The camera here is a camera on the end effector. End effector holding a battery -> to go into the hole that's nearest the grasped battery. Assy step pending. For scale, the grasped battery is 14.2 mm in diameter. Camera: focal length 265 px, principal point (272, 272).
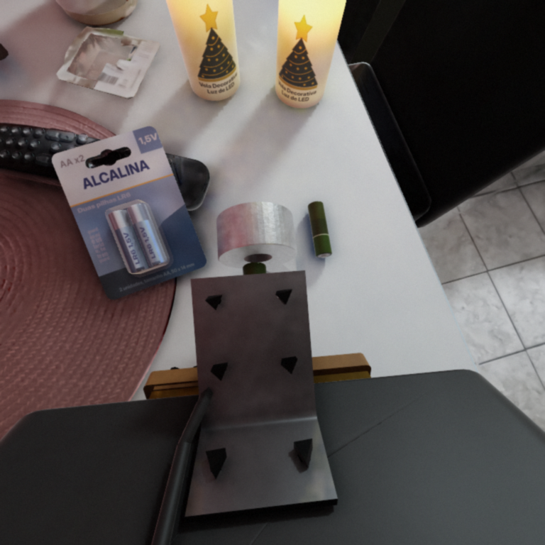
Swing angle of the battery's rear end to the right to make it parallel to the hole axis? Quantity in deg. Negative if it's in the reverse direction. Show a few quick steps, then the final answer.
Leading end at (254, 264)
10 mm back along its center line: (255, 279)
If it were straight, that would be at (255, 280)
The difference has a component of 0.0 px to the right
At about 1.67 px/mm, that's 0.0 / 1.67 = 0.0 mm
Its rear end leans asin(0.0 / 10) = 0° that way
Final answer: 0

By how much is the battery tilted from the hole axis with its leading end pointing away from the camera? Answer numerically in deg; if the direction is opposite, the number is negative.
6

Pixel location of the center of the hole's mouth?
(258, 258)

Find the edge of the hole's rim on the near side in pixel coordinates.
(257, 253)

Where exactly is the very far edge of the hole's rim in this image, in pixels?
(258, 262)

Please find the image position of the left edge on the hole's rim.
(243, 259)

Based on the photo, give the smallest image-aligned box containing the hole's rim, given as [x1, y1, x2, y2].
[244, 253, 272, 262]

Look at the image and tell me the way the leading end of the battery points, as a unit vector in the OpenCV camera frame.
[-0.10, -0.93, 0.35]

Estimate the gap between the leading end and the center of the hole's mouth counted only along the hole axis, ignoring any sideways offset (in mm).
3.5 mm

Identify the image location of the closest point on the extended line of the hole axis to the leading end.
(258, 263)

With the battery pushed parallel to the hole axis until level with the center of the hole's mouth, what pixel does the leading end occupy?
(253, 258)
